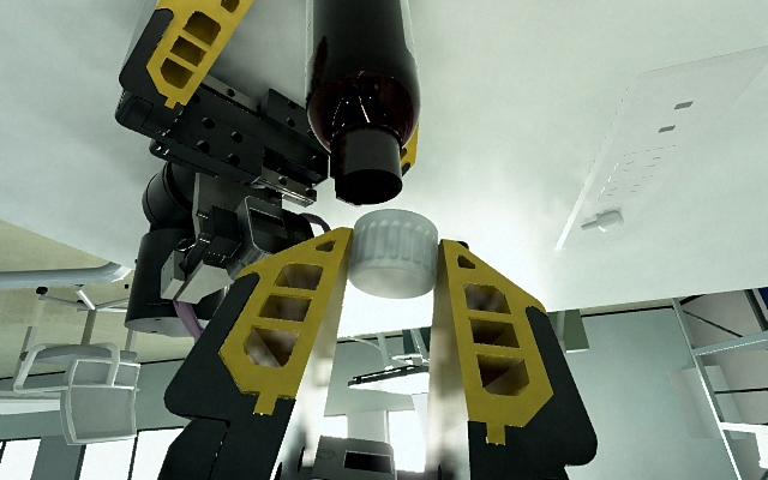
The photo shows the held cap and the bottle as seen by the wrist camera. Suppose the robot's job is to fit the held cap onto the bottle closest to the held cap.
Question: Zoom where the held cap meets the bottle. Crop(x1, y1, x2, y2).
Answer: crop(300, 120, 520, 340)
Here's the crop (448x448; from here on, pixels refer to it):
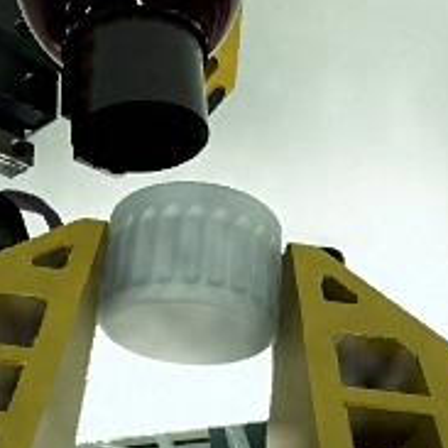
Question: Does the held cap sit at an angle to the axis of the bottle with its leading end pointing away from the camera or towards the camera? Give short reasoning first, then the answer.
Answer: If it were straight, the held cap would be seen about 65° from end-on
It's seen about 59° from end-on
Its back end leans 65 - 59 = 6° towards the camera, so its leading end points away from the camera
Answer: Away
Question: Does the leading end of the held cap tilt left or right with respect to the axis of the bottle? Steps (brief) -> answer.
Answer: Leading end at (195, 230)
20 mm back along its center line: (186, 336)
If it were straight, that would be at (205, 341)
The difference has a component of 19.1 px left
At about 6.2 px/mm, that's 19.1 / 6.2 = 3.1 mm
Its back end leans asin(3.1 / 20) = 9° that way, so its leading end points right
Answer: Right
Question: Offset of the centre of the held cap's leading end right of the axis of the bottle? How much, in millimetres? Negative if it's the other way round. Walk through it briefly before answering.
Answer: Leading end at (195, 230), bottle at (140, 139)
Gap along the axis ≈ 20.0 mm
Pushed straight on, it lands at (186, 130)
Its miss has a component of 46.5 px right
Scale that way ≈ 5.44 px/mm
Offset = 46.5 / 5.44 = 8.5 mm
Answer: +8.5
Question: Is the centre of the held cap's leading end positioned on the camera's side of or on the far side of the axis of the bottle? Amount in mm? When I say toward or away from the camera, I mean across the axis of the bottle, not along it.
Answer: Camera's side, 1.8 mm
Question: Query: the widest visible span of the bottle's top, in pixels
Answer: 139 px
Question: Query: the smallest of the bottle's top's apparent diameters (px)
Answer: 73 px
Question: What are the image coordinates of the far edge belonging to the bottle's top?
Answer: (144, 173)
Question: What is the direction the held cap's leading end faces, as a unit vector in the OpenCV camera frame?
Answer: [0.09, -0.86, 0.50]
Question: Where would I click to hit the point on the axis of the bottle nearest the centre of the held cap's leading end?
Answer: (146, 238)
